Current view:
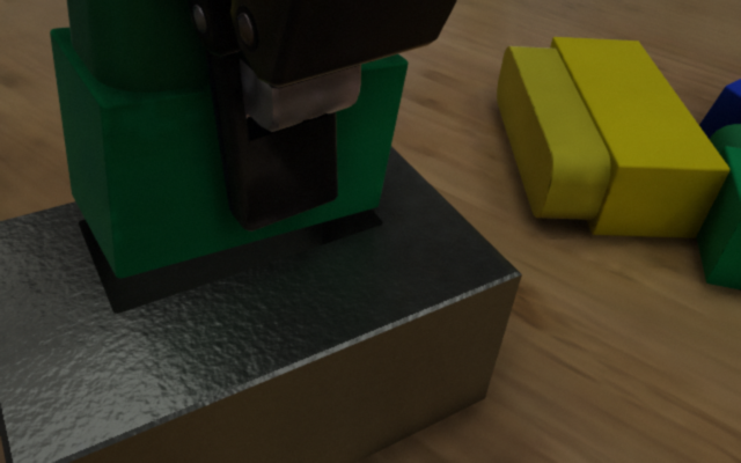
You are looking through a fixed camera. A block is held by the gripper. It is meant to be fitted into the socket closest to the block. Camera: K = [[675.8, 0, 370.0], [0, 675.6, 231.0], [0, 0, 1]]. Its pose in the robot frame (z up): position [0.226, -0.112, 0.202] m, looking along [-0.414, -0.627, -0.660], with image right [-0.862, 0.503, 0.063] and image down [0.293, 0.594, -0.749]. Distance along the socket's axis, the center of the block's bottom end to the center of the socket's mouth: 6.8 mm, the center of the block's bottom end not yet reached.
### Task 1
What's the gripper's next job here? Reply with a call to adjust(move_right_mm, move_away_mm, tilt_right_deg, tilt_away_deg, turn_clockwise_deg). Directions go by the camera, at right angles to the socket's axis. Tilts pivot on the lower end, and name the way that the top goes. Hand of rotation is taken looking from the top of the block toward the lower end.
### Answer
adjust(-0.2, -0.2, -6, -2, 4)

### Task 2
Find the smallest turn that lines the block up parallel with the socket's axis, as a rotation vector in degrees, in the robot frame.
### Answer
[0, 6, 0]

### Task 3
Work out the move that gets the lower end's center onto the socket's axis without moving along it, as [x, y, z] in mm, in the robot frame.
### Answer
[0.2, 0.1, 0.0]
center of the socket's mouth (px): x=233, y=222
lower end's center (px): x=232, y=200
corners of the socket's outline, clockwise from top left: x=77, y=221, x=323, y=153, x=384, y=223, x=114, y=315
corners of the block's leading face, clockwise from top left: x=70, y=192, x=315, y=142, x=380, y=206, x=117, y=280
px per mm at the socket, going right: 4.3
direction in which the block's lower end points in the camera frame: [-0.16, 0.78, 0.61]
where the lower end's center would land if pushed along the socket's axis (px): x=234, y=222
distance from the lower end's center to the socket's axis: 0 mm
